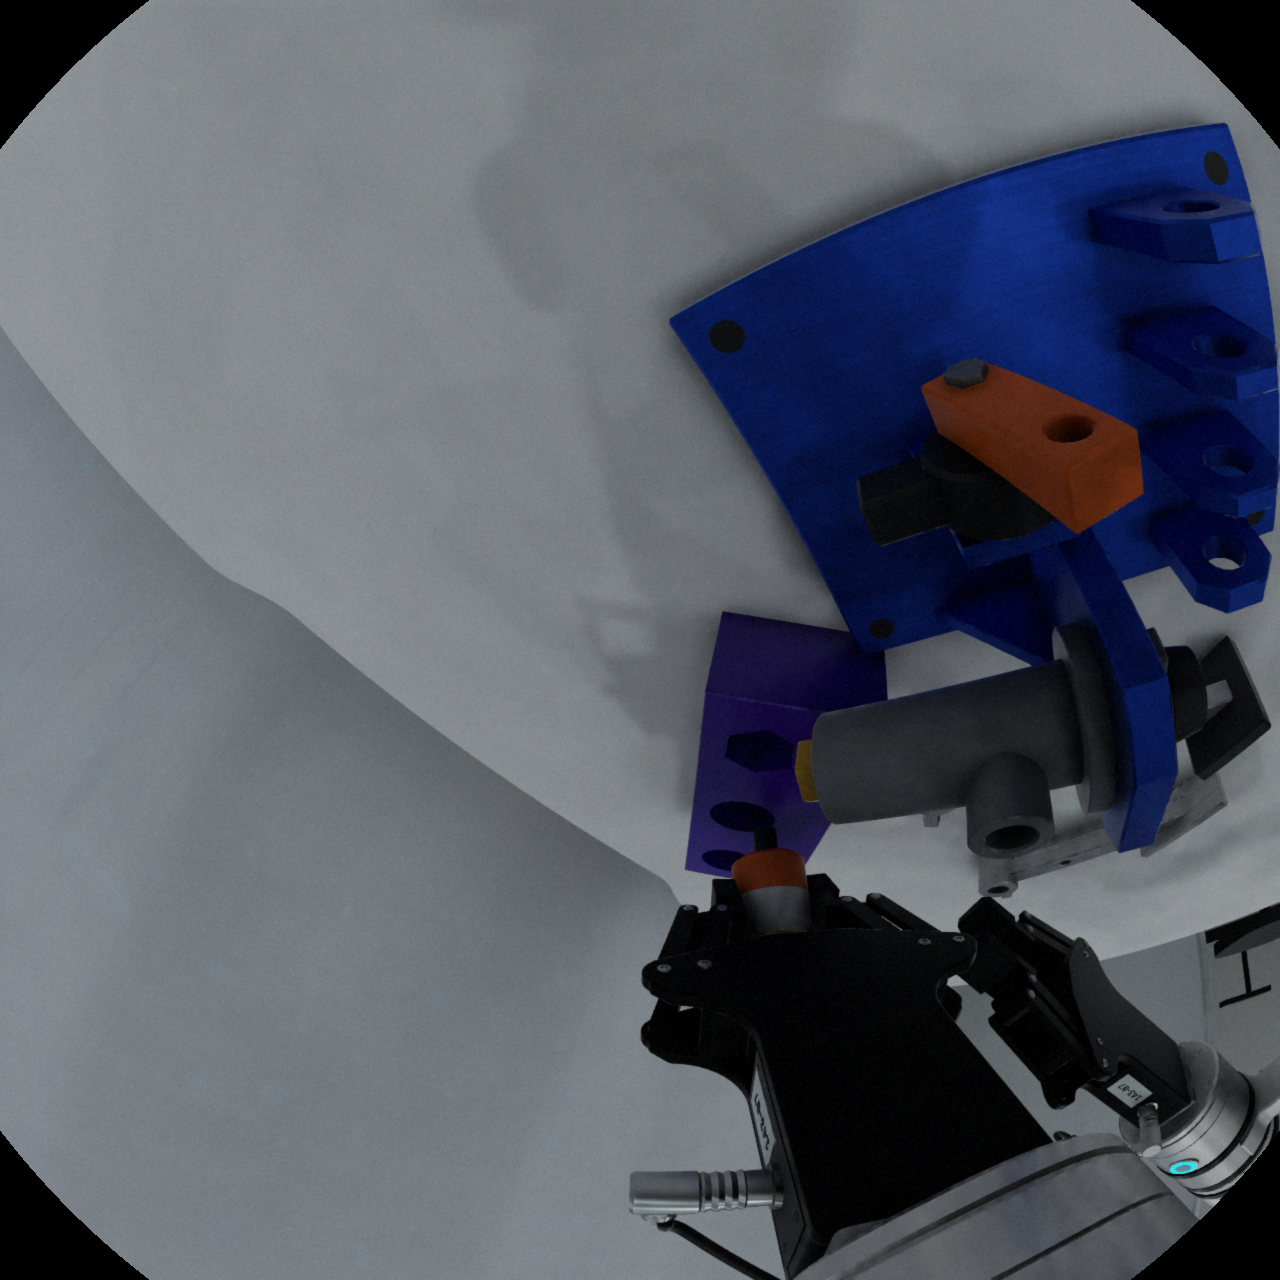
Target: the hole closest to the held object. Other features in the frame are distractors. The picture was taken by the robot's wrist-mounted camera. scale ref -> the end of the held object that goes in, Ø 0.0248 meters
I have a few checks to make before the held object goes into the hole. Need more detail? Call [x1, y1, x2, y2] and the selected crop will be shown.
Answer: [660, 740, 870, 950]
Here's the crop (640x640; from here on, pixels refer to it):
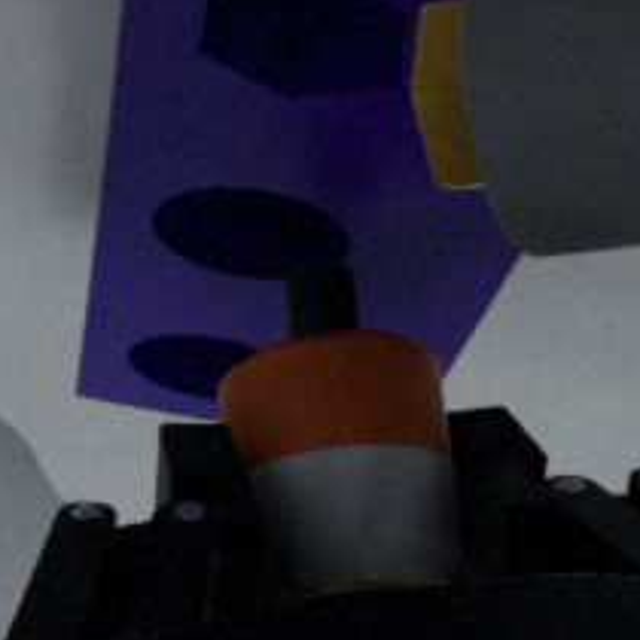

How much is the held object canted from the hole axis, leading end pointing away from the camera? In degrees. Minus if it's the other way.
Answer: 0

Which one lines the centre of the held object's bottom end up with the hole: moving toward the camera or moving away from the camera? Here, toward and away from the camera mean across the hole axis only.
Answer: away

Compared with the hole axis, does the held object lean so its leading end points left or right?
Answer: left

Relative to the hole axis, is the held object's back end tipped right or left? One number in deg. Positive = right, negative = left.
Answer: 13

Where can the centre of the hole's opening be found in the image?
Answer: (250, 235)

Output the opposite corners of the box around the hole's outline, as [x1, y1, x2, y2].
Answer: [152, 187, 349, 279]

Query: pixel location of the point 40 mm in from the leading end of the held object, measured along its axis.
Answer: (347, 579)

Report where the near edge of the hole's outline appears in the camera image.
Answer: (256, 189)

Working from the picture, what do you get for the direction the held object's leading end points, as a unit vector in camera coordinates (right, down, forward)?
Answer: [0.02, -0.70, 0.71]

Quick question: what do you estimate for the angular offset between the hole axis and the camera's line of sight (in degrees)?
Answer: 63°

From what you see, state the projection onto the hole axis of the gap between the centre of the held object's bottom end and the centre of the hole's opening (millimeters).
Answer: 6 mm

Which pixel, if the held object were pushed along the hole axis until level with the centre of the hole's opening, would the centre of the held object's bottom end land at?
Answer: (324, 233)

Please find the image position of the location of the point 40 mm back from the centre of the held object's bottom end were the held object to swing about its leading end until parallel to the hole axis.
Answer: (267, 577)
